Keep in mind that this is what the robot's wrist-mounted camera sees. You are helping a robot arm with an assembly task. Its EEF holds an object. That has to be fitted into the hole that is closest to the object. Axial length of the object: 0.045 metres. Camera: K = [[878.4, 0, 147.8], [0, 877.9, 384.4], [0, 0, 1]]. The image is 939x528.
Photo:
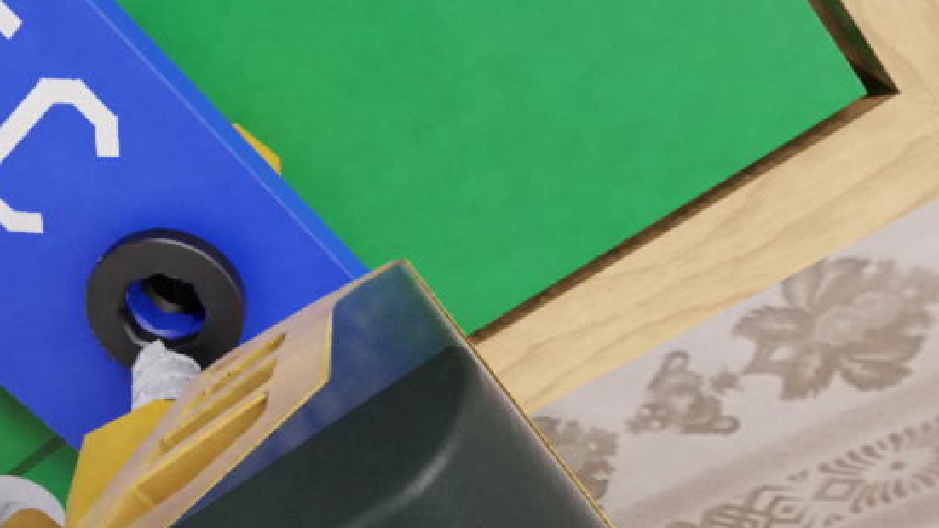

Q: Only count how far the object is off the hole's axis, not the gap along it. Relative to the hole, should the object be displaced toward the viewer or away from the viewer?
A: Toward the viewer

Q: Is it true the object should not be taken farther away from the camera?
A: Yes

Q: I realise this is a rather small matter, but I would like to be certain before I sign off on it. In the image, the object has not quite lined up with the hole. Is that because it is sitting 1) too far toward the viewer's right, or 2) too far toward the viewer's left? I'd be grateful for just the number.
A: 1

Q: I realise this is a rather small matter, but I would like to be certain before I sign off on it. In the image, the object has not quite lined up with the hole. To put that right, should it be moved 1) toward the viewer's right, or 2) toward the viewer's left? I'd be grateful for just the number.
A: 2

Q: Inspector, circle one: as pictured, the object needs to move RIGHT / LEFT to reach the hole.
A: Left

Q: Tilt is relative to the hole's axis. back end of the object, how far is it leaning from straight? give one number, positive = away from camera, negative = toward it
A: -8°

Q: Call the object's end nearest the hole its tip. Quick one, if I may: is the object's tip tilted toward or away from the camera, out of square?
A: Away

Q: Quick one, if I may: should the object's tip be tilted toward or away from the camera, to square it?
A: Toward

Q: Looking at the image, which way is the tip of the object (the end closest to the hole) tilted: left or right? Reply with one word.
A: left

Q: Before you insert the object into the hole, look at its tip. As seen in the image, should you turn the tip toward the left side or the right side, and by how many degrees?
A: The right side, 12 degrees
